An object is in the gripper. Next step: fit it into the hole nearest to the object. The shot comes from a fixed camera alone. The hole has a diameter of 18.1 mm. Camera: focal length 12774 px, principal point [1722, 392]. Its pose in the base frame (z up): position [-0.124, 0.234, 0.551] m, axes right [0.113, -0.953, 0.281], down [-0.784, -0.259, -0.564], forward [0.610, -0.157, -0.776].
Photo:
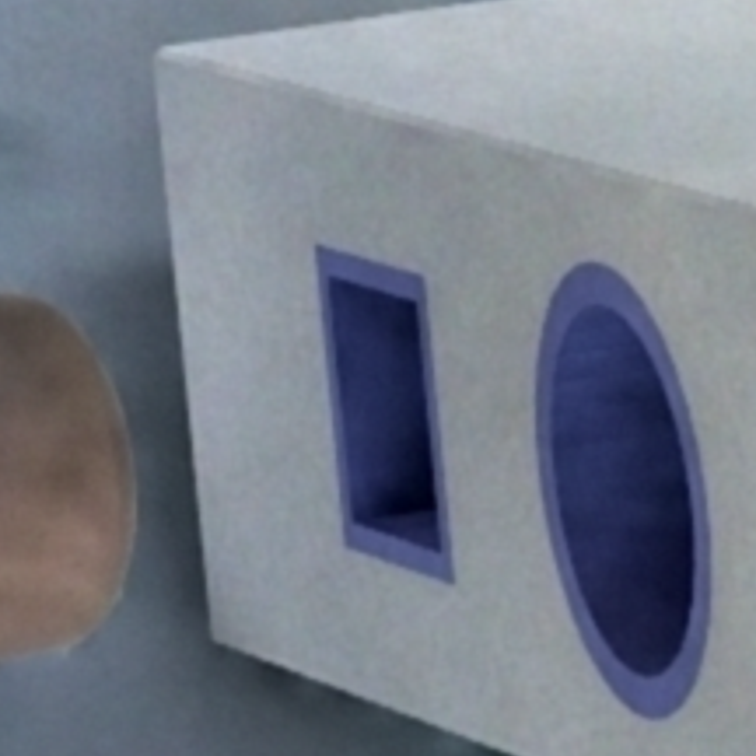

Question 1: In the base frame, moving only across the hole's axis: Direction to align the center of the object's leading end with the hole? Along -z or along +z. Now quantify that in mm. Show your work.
Move toward the bottom of the picture ≈ 5.4 mm, along [-0.75, -0.41, -0.52]
Move to the far side ≈ 0.0 mm, along [0.46, 0.25, -0.85]
z: 5.4 × -0.52 + 0.0 × -0.85 = -2.8 mm
=> 2.8 mm -z

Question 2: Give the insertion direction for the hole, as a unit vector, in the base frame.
[0.48, -0.88, 0.00]

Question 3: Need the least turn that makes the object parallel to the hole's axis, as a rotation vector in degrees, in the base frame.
[0, 0, 0]

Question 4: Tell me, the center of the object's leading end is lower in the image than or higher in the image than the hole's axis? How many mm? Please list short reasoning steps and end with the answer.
Leading end at [114, 457], hole at [622, 490]
Gap along the axis ≈ 24.9 mm
Pushed straight in, it lands at [604, 380]
Its miss has a component of 111.6 px toward the top of the picture
Scale that way ≈ 20.86 px/mm
Offset = 111.6 / 20.86 = 5.3 mm
=> 5.3 mm higher

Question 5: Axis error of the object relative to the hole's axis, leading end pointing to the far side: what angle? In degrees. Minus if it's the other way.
0
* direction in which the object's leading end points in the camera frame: [0.89, -0.14, 0.43]
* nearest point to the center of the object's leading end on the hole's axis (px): [131, 569]
